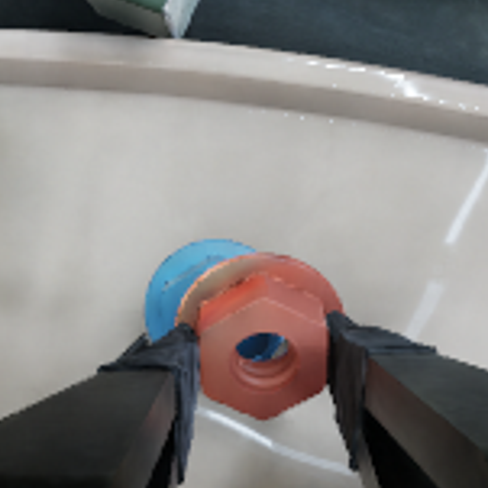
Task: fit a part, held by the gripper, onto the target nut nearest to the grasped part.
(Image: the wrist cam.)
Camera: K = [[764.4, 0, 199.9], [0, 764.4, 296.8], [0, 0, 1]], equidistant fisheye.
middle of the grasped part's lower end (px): [260, 329]
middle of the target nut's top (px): [214, 321]
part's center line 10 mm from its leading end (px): [263, 355]
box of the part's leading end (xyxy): [175, 251, 345, 400]
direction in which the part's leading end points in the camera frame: [0.02, -0.44, 0.90]
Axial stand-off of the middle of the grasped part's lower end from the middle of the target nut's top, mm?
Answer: Unclear when looking along the axis: roughly 6 to 24 mm. A look from the side would help.
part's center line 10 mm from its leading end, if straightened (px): [262, 341]
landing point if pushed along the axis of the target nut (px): [258, 315]
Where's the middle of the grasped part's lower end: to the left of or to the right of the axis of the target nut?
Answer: right
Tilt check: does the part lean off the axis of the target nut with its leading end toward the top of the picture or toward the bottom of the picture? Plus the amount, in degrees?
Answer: up, 16°
